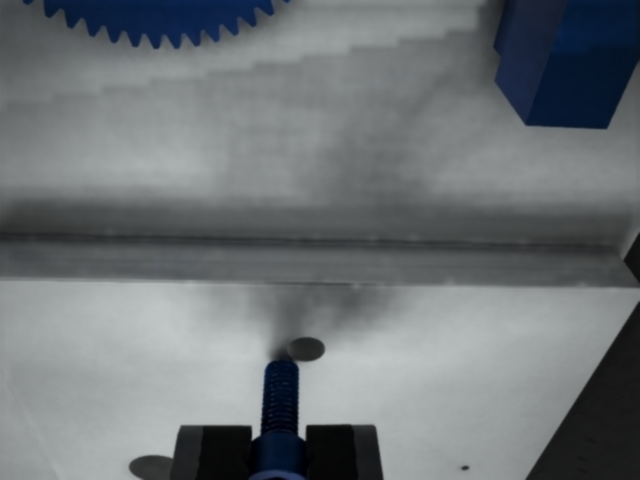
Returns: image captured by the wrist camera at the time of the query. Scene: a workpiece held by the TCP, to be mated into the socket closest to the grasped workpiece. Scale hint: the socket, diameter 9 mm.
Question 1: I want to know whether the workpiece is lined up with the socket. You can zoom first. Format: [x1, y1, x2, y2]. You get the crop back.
[200, 250, 430, 480]
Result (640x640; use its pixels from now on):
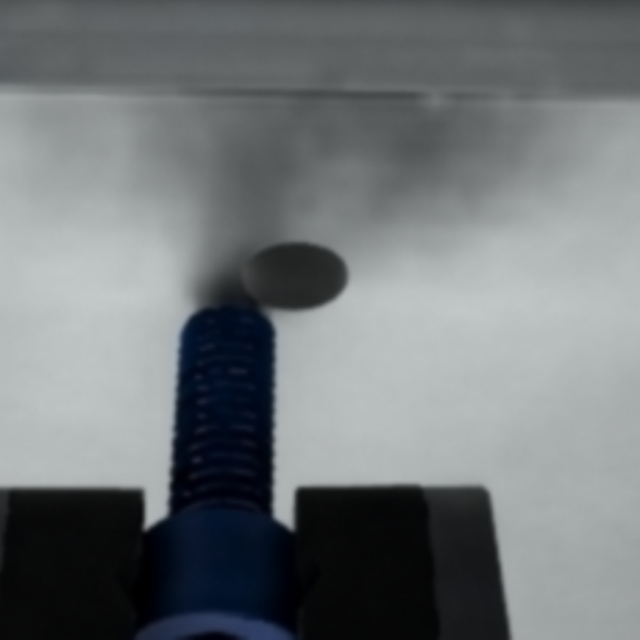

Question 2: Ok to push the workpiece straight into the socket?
Not yet. Move the workpiece 6 mm right and 4 mm to the near side. Then guide it straight in.

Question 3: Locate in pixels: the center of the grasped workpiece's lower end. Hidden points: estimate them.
(228, 330)

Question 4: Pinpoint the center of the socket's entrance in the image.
(295, 278)

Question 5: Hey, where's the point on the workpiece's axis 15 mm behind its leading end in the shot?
(221, 487)

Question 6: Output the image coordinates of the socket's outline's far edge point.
(294, 310)

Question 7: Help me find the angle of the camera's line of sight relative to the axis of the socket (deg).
52

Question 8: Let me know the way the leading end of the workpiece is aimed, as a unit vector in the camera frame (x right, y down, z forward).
[-0.02, -0.63, 0.77]

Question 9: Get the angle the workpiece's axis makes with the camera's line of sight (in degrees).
53

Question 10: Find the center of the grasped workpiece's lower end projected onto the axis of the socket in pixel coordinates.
(296, 300)

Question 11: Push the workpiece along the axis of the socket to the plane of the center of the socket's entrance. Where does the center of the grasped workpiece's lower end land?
(228, 307)

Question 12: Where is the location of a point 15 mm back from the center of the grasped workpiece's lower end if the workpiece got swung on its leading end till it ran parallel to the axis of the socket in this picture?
(223, 488)
